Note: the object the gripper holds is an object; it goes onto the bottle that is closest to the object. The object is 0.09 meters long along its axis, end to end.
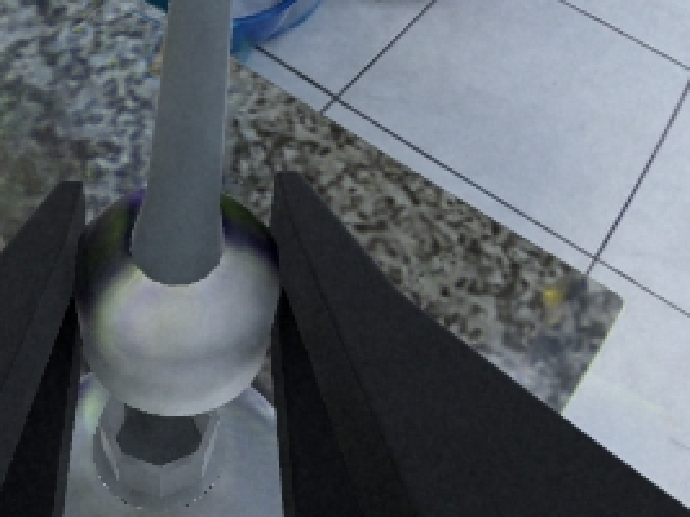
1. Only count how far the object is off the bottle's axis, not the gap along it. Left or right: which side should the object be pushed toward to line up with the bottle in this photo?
left
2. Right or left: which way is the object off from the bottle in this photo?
It's off to the right.
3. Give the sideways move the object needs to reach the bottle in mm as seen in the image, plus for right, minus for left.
-2.5 mm
